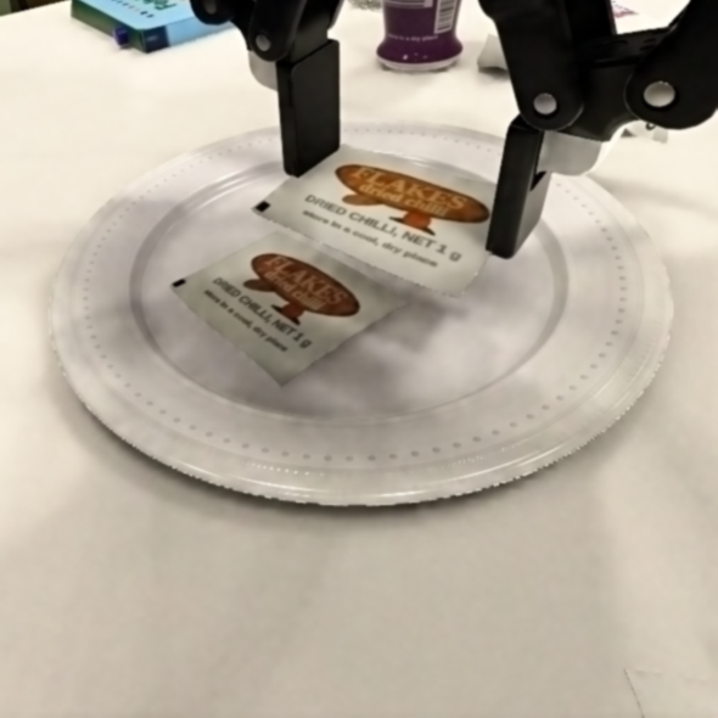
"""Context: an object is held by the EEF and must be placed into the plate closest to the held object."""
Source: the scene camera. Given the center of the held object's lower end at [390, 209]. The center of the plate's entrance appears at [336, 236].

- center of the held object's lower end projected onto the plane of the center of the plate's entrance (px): [388, 270]

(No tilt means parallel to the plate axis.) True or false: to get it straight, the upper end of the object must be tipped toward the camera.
False

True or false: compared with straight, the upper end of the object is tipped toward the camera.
True

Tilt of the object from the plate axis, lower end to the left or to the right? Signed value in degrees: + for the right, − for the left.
-1
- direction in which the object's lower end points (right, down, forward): [0.10, 0.76, 0.65]

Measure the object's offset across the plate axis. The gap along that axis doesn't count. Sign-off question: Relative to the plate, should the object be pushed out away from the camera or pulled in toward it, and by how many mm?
Out away from the camera, 18.4 mm

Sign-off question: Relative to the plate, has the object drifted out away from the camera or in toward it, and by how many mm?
In toward the camera, 18.4 mm
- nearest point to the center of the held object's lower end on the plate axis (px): [333, 178]
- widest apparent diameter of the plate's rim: 570 px
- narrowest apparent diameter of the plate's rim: 348 px
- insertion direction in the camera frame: [0.11, 0.80, 0.59]
